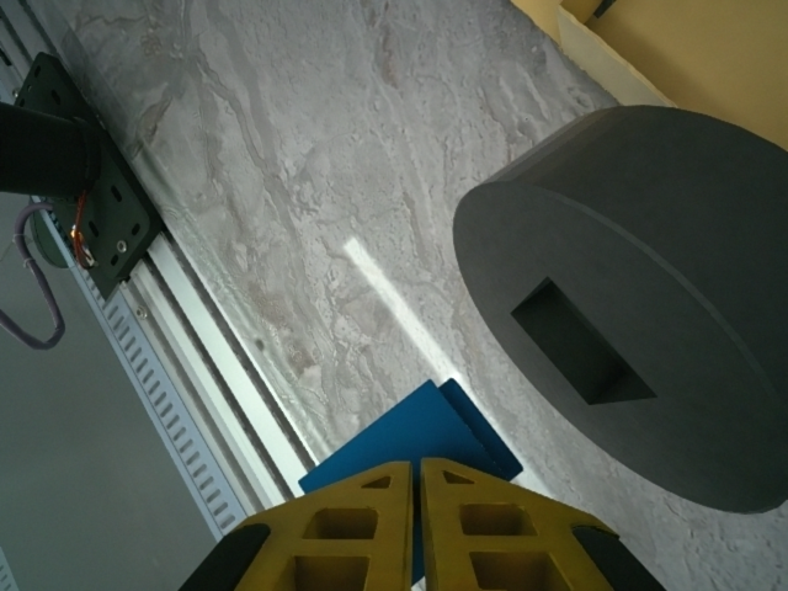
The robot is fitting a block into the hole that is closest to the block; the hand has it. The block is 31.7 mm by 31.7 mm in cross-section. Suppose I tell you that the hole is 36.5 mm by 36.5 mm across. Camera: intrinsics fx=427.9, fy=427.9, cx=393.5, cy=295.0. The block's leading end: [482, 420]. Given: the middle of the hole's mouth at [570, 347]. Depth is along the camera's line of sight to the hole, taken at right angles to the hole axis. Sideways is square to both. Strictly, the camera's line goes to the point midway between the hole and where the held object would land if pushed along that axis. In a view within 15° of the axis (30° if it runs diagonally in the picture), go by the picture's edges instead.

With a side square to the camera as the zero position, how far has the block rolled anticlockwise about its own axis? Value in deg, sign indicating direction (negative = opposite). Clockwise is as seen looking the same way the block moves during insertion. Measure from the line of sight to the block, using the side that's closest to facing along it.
-5
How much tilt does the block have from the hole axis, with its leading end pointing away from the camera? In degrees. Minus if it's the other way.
-6
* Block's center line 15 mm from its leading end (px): [437, 456]
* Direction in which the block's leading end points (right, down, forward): [0.80, -0.60, 0.08]
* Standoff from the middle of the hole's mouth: 32.2 mm
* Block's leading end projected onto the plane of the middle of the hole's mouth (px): [572, 346]
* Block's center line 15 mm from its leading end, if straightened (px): [437, 457]
